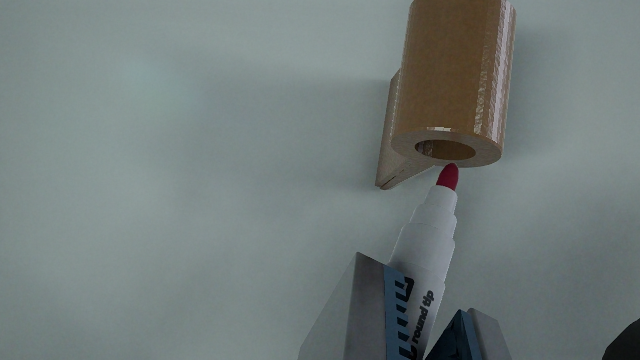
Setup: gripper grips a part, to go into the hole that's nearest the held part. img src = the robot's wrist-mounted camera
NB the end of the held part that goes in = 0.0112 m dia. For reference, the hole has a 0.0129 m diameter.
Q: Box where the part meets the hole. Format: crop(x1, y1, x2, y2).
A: crop(300, 80, 530, 310)
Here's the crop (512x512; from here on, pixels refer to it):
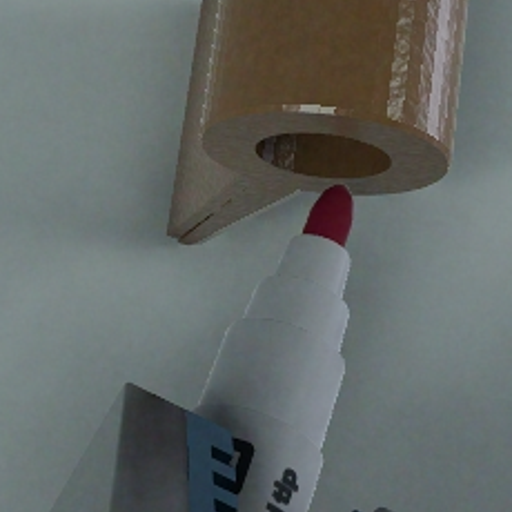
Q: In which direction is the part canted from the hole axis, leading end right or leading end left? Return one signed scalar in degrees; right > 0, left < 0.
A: 10
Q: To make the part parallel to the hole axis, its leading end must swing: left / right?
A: left
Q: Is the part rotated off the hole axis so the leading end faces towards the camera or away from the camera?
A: away
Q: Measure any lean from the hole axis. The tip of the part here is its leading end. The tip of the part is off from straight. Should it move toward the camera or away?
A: toward
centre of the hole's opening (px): (322, 156)
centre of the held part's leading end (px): (341, 187)
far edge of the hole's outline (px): (320, 177)
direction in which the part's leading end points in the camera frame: [0.37, -0.83, 0.43]
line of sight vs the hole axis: 71°
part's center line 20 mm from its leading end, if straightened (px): (316, 394)
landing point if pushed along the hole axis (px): (345, 159)
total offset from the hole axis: 2 mm
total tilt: 17°
